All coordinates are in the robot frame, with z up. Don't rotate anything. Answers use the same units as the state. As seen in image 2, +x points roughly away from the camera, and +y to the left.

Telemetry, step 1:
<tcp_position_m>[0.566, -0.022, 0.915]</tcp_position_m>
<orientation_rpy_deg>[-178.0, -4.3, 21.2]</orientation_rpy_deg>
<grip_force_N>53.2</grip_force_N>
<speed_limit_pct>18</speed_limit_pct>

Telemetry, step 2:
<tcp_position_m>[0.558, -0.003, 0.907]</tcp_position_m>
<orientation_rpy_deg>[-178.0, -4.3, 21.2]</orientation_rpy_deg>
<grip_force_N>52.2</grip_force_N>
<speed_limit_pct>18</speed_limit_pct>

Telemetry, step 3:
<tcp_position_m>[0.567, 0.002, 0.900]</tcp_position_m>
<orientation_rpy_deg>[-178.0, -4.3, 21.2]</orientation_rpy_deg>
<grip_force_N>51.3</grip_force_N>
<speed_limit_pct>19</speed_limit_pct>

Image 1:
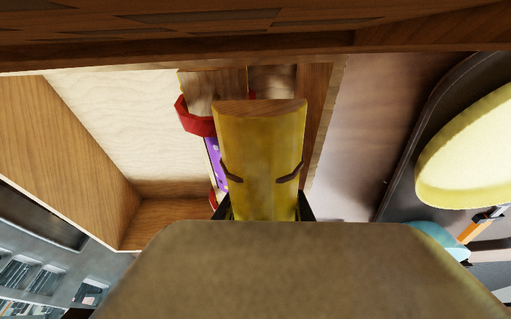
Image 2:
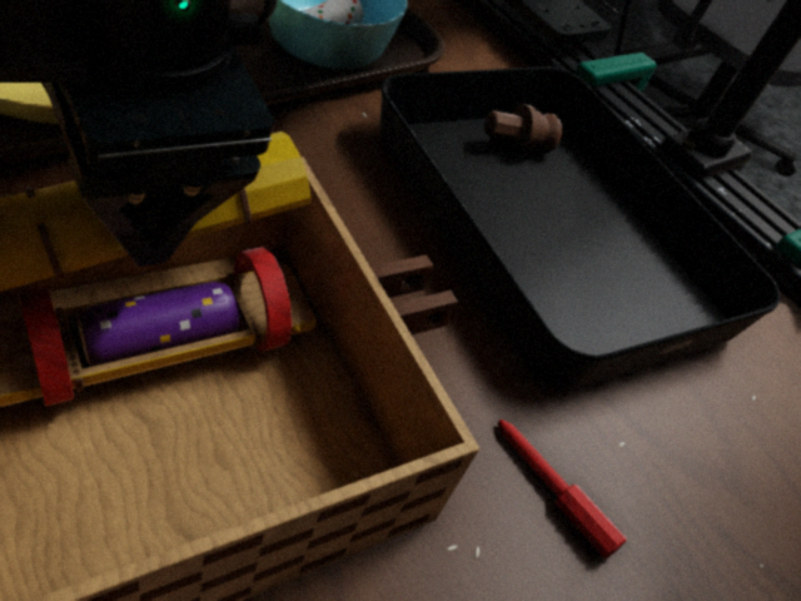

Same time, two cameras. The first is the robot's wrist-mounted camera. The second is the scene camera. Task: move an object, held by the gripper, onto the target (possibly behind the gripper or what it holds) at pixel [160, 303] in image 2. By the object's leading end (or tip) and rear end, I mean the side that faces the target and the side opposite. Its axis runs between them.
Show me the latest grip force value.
51.3 N

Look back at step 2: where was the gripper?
[0.558, -0.003, 0.907]

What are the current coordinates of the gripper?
[0.567, 0.002, 0.900]

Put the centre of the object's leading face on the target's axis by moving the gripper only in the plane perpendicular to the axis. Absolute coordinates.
[0.540, -0.007, 0.900]

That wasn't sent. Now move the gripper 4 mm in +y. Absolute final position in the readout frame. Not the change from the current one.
[0.567, 0.006, 0.900]
